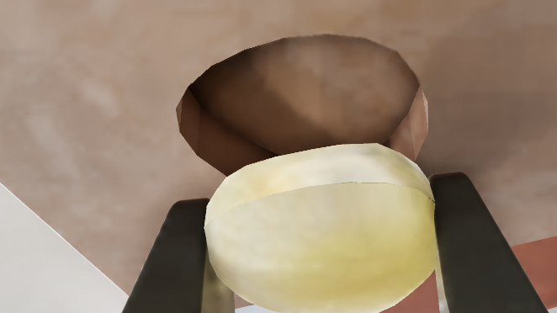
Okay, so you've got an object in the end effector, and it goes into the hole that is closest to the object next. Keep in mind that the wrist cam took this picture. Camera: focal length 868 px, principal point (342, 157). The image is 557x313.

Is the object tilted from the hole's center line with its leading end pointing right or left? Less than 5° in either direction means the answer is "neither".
neither
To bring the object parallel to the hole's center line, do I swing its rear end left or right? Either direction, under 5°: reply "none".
none
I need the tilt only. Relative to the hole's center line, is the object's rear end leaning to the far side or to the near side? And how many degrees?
Far side, 11°
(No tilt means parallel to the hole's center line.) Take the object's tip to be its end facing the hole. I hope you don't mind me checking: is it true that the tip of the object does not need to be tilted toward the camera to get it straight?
Yes
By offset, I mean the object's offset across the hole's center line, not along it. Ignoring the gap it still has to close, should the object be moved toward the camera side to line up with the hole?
Yes
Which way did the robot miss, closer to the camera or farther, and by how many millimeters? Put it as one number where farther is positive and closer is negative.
+4 mm
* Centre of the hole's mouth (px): (314, 134)
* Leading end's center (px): (332, 194)
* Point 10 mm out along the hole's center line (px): (317, 209)
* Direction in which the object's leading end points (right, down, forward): [-0.08, -0.89, 0.46]
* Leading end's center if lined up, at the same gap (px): (315, 171)
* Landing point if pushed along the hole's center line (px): (330, 158)
